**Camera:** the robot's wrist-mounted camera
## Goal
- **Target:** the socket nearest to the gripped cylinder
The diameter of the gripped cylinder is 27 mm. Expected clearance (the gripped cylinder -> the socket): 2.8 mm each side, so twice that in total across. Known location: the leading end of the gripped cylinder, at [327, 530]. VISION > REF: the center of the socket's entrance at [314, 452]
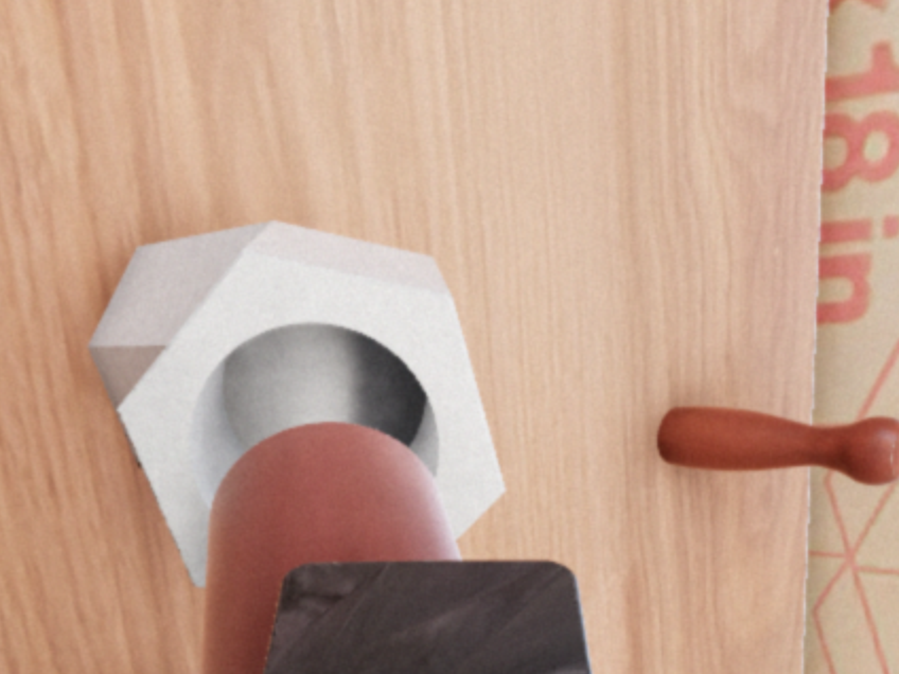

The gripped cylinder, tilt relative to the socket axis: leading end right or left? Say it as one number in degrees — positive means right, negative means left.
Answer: -7

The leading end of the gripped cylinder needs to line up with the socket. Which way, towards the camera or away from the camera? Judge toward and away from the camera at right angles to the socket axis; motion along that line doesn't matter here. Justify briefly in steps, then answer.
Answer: Leading end at [327, 530], socket at [314, 452]
Gap along the axis ≈ 20.3 mm
Pushed straight in, it lands at [333, 476]
Its miss has a component of 21.5 px away from the camera
Scale that way ≈ 7.4 px/mm
Offset = 21.5 / 7.4 = 2.9 mm
So: towards

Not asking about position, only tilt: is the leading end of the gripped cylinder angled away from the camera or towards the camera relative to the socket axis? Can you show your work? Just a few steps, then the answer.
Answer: If it were straight, the gripped cylinder would be seen about 20° from end-on
It's seen about 30° from end-on
Its tail end leans 30 - 20 = 10° away from the camera, so its leading end points towards the camera
So: towards

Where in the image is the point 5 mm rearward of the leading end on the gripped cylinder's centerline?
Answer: [330, 553]

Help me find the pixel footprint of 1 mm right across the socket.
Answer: 7.7

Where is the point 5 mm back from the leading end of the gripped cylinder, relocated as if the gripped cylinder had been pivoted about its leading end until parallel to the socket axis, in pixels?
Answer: [326, 545]
